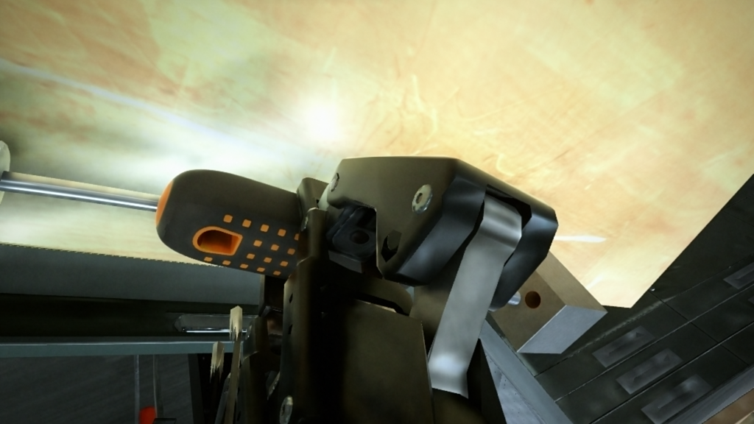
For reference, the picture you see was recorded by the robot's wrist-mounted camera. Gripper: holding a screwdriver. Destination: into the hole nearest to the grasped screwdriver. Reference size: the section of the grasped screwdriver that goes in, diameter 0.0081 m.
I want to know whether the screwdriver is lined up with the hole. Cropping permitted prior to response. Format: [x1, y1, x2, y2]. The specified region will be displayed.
[470, 250, 570, 350]
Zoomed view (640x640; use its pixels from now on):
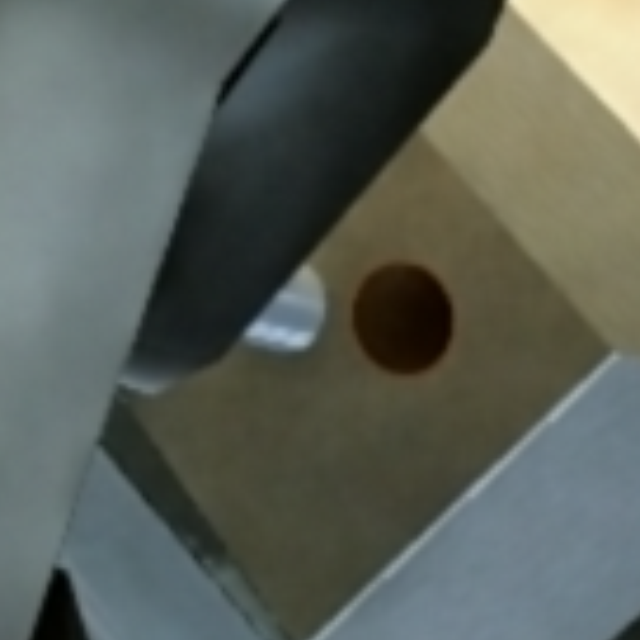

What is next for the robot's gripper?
Tilt the screwdriver's back end 4.0 degrees toward the bottom of the picture and 6.1 degrees nearer to the camera, pivoting on its leading end. Move the screwdriver 2.0 mm further from the camera. Then slide it straight in.

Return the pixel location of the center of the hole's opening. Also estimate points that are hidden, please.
[402, 318]

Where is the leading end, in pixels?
[291, 307]

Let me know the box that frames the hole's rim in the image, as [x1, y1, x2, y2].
[352, 263, 453, 374]

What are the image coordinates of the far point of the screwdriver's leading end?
[254, 301]

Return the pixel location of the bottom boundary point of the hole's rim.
[396, 374]

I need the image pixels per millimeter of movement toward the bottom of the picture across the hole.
11.1

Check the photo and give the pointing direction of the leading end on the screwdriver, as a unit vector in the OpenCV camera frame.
[0.82, 0.28, 0.49]

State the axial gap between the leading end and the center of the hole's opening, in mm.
20.7 mm

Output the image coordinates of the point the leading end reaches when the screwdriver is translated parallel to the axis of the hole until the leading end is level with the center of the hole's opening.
[422, 328]
